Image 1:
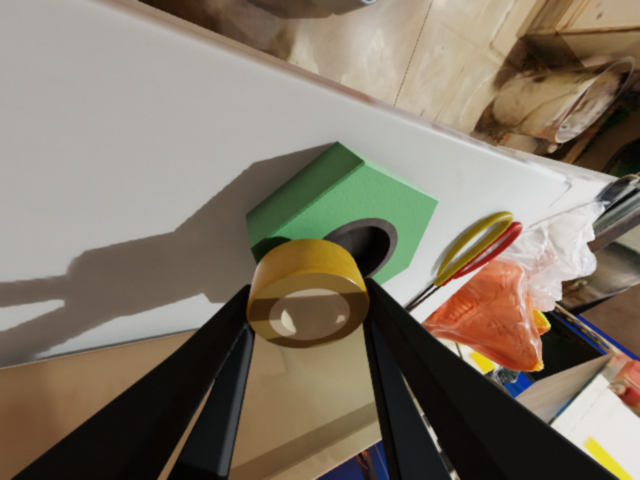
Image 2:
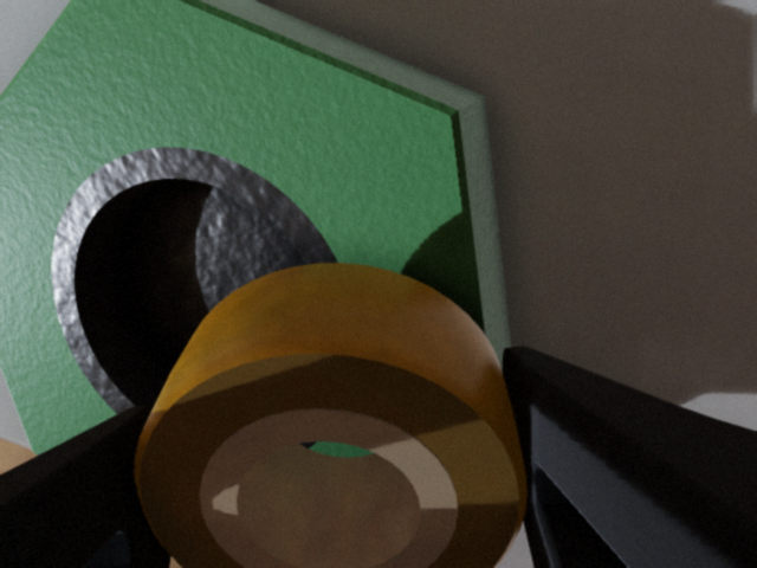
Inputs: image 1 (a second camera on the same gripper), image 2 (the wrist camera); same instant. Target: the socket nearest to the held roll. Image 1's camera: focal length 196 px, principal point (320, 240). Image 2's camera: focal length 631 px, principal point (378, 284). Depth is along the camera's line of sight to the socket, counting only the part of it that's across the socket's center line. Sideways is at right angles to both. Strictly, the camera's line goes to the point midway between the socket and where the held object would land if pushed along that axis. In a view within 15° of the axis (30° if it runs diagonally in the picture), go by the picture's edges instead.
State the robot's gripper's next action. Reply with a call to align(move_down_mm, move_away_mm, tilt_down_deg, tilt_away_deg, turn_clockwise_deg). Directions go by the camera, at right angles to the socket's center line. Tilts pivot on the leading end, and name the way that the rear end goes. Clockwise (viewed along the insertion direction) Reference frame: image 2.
align(-23.2, 15.6, -16, 4, 0)
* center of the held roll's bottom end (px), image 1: (307, 279)
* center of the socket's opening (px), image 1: (352, 260)
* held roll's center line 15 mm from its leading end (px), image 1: (309, 308)
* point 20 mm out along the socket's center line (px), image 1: (372, 292)
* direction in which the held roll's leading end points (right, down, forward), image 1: [-0.11, -0.55, 0.83]
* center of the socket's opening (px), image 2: (195, 321)
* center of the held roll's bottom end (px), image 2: (343, 401)
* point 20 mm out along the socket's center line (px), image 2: (109, 382)
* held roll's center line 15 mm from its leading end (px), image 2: (331, 486)
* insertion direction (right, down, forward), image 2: [0.29, -0.34, 0.90]
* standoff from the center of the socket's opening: 8.7 mm
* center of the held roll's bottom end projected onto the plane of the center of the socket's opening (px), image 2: (363, 371)
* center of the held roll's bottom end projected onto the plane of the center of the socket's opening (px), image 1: (301, 264)

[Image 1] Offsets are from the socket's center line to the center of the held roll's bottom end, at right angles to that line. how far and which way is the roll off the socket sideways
22.6 mm left

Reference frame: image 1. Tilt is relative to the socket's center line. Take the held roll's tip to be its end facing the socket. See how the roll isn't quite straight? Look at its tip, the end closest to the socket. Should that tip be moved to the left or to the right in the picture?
Left

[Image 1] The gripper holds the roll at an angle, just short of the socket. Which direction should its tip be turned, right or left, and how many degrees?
Left, 9 degrees
